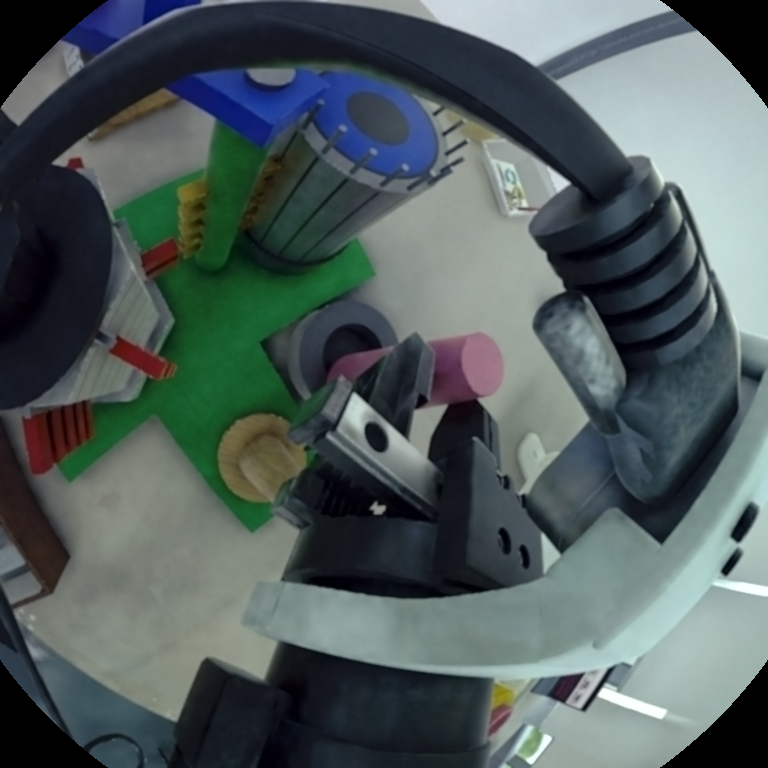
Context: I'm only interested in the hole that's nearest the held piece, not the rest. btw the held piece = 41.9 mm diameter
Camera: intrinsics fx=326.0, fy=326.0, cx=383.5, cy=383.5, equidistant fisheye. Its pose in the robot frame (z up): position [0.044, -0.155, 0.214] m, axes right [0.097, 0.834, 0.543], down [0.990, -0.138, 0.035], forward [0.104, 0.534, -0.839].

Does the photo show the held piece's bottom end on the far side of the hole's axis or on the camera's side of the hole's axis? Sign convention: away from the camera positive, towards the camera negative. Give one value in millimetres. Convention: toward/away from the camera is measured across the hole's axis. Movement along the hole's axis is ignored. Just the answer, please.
-1.6
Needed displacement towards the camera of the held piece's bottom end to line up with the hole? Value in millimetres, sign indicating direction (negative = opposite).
-1.6
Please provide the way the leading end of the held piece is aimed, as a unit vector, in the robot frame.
[0.13, 0.01, -0.99]
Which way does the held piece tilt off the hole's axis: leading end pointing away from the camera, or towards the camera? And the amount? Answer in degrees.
1° away
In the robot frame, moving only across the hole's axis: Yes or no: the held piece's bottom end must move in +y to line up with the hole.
Yes
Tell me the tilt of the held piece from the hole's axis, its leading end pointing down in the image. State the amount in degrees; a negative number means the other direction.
7
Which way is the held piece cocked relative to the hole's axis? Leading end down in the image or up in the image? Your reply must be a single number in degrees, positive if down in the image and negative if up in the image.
7
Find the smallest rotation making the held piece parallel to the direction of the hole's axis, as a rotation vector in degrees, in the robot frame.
[0, 7, 0]
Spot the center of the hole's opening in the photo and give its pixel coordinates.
[354, 357]
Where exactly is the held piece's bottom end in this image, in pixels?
[357, 387]
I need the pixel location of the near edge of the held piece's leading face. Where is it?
[326, 388]
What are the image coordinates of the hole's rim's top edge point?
[355, 323]
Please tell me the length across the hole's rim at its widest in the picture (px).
69
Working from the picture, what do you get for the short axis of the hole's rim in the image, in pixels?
61
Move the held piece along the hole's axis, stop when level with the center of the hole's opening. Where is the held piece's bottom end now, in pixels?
[352, 386]
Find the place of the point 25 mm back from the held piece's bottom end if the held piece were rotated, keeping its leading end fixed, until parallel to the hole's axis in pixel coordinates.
[378, 389]
